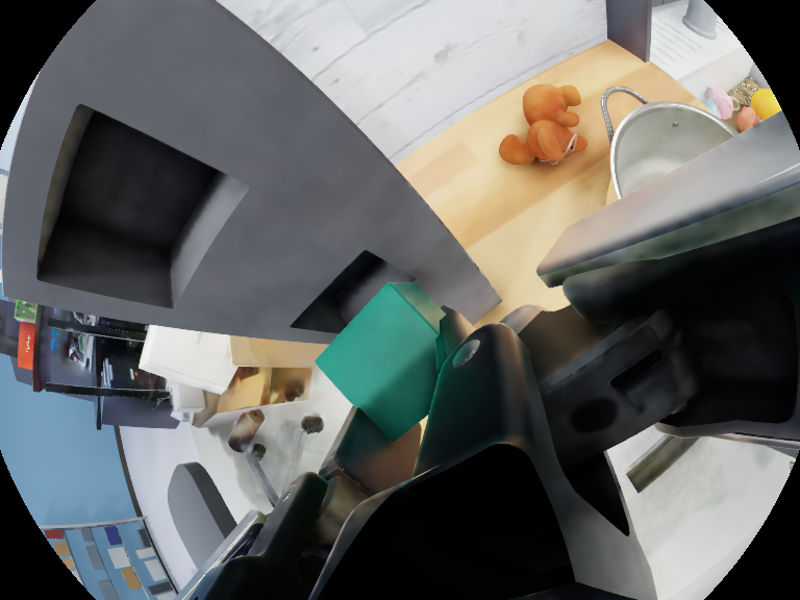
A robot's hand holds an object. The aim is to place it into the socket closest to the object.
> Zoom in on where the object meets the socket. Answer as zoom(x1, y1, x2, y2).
zoom(200, 200, 490, 490)
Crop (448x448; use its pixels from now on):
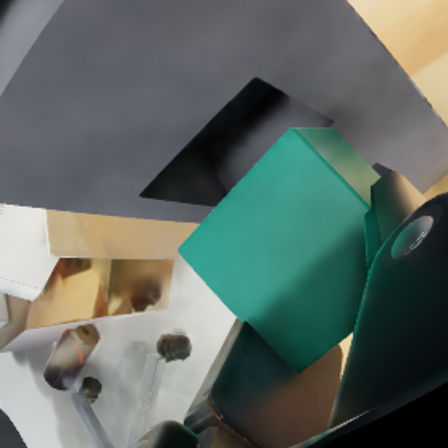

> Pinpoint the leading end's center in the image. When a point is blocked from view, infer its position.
(260, 181)

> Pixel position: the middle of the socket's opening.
(243, 156)

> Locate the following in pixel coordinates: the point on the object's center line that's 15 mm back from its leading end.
(316, 241)

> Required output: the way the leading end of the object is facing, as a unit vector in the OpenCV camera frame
[-0.69, -0.71, 0.14]

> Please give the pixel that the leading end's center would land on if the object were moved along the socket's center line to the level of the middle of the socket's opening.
(244, 155)

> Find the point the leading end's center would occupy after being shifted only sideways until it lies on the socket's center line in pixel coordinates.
(259, 182)

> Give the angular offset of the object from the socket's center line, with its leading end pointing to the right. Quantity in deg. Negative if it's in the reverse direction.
-11.4

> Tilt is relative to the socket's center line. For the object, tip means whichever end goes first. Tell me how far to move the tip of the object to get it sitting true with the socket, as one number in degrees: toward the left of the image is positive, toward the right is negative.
-11.4°

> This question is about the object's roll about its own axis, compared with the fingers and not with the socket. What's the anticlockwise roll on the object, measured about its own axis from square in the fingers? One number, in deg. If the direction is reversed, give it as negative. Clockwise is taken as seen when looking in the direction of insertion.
-1.4

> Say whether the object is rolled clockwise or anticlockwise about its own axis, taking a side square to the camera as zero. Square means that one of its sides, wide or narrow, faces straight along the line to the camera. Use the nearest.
anticlockwise

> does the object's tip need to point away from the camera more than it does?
yes

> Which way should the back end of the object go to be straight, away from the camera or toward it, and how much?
Toward the camera, 14.9 degrees.
